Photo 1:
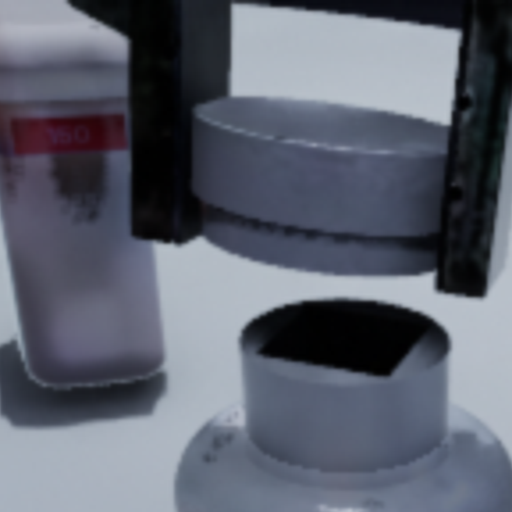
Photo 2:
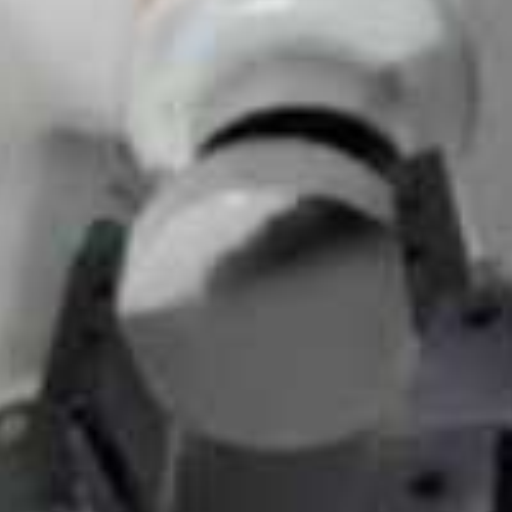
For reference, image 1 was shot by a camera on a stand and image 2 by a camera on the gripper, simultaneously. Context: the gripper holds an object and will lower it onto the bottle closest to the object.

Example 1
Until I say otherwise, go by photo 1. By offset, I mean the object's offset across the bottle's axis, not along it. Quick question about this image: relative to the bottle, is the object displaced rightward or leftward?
It's displaced leftward.
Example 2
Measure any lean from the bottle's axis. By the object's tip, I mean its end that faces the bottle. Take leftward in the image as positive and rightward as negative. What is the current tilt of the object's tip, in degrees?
5°
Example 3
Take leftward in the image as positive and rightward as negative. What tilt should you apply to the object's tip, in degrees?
-5°
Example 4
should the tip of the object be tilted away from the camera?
yes
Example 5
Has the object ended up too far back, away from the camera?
Yes
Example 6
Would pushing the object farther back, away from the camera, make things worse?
Yes
